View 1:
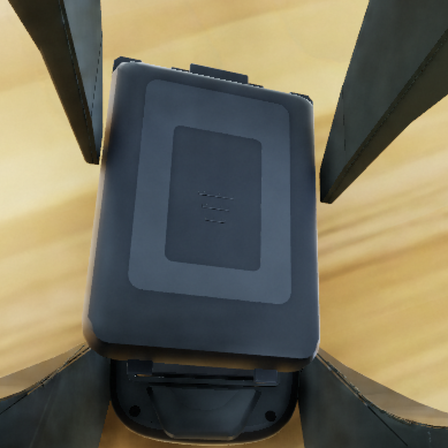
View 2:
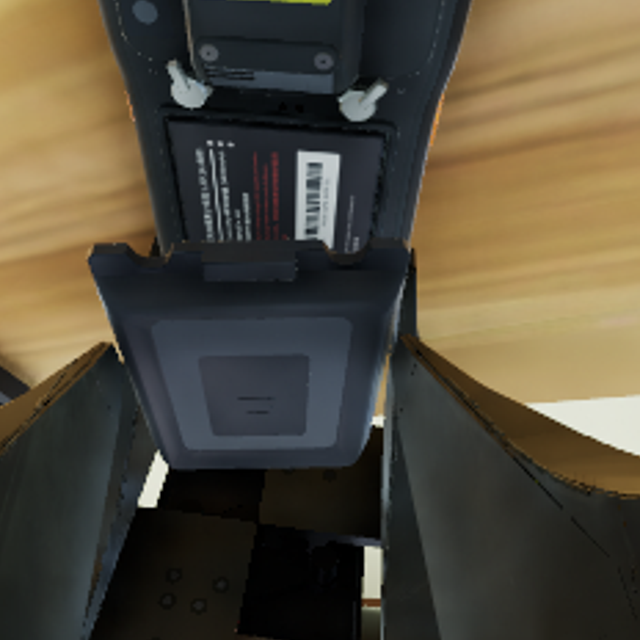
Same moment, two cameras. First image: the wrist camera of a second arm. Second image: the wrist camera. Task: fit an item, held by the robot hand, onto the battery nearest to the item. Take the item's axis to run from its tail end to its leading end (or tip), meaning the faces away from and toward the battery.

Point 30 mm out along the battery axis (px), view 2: (260, 333)
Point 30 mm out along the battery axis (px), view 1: (209, 236)
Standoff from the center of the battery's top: 39.4 mm
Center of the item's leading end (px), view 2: (256, 366)
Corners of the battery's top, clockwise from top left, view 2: (166, 121), (388, 140), (357, 326), (198, 309)
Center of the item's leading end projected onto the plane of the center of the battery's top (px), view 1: (210, 281)
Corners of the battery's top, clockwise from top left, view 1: (150, 191), (276, 199), (274, 379), (133, 373)
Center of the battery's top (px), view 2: (276, 240)
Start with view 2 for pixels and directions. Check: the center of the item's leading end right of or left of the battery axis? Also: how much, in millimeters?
Right, 0.5 mm
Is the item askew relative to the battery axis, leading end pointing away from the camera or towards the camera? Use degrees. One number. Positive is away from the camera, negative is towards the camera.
1
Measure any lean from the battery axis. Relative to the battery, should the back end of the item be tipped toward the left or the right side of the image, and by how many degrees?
Toward the left side, 8 degrees
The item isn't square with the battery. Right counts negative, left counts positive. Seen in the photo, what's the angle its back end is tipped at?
-8°
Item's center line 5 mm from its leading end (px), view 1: (213, 205)
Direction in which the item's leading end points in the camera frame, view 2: [-0.01, -0.83, 0.55]
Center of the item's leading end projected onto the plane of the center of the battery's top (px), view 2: (278, 240)
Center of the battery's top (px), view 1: (209, 280)
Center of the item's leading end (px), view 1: (211, 217)
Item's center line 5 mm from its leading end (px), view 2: (256, 385)
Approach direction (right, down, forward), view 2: [0.13, -0.83, 0.54]
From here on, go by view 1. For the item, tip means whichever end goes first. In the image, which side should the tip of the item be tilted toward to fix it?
Right
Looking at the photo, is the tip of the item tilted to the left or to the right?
To the left.
